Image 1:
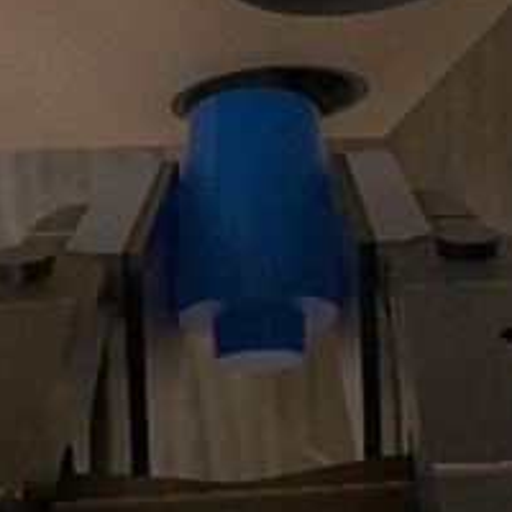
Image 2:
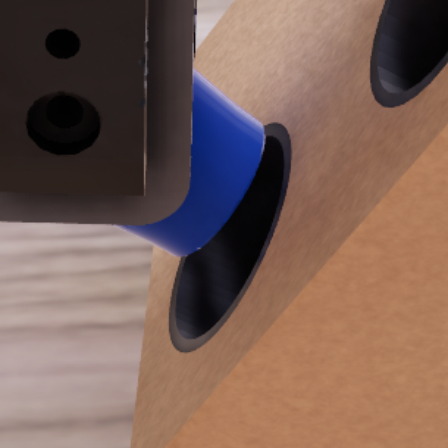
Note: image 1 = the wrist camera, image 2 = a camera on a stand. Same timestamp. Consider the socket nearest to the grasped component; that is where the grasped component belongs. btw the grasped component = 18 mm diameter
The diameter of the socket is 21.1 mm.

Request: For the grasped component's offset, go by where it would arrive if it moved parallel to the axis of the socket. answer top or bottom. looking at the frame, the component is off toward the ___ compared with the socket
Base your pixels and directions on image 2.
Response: top

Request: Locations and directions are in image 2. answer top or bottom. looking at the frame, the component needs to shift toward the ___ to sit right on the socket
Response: bottom

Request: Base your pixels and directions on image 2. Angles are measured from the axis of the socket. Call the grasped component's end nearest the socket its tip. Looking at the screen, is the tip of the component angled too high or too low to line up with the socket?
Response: Too low

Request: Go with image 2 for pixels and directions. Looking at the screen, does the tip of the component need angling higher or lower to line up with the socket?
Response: Higher
